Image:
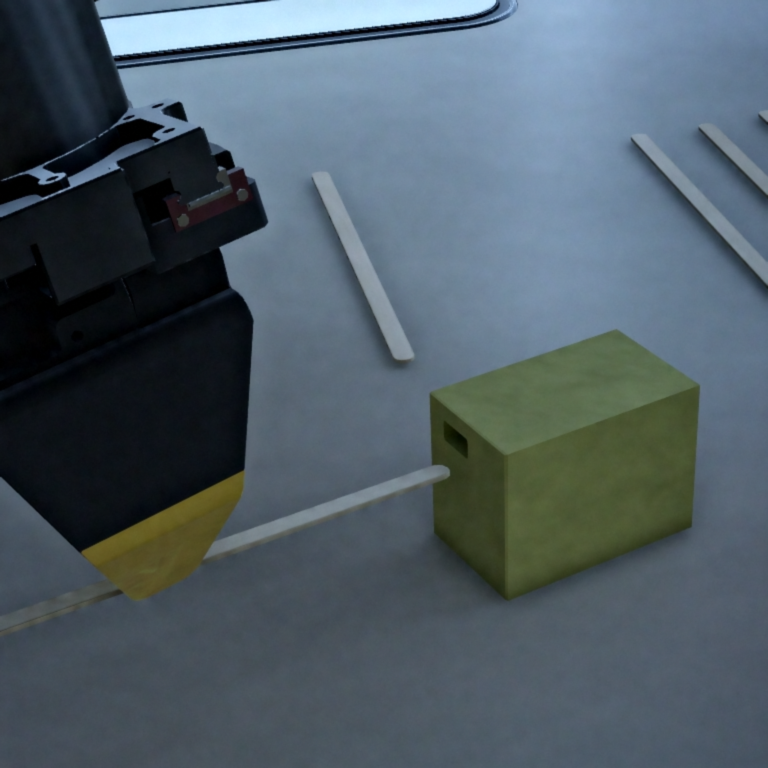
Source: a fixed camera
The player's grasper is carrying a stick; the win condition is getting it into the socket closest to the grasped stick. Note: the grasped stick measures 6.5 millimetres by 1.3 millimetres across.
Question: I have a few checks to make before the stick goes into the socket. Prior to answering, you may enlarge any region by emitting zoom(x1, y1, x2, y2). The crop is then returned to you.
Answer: zoom(350, 340, 580, 570)
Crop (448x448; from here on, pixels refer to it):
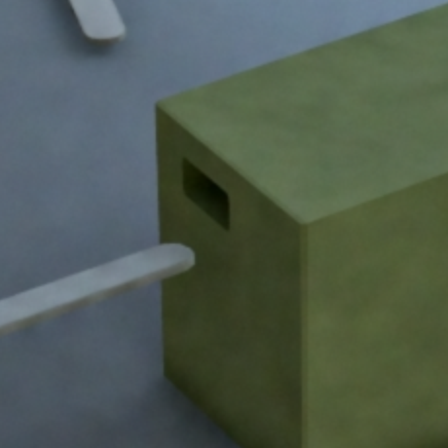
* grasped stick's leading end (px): [189, 251]
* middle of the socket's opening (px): [205, 194]
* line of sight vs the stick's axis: 65 degrees
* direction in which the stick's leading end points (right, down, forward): [0.87, -0.28, 0.41]
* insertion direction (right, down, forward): [0.87, -0.29, 0.41]
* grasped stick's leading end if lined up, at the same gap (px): [155, 211]
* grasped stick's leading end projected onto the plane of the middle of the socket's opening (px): [240, 233]
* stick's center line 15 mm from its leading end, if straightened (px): [80, 291]

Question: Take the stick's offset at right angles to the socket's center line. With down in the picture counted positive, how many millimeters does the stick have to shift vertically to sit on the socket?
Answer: -5.9 mm

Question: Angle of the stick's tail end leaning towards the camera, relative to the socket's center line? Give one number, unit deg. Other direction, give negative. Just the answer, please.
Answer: 0

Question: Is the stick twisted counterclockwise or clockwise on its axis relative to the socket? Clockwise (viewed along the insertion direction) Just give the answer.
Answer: counterclockwise

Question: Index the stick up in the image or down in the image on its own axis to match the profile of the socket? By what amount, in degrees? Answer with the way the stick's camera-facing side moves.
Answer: 9 degrees down

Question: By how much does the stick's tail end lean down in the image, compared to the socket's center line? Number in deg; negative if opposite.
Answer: 0

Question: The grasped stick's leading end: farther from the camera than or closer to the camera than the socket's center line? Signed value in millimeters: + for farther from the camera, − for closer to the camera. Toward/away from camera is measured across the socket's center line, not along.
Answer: -5.3

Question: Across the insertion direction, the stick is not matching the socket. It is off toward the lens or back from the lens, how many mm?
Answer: Toward the lens, 5.3 mm.
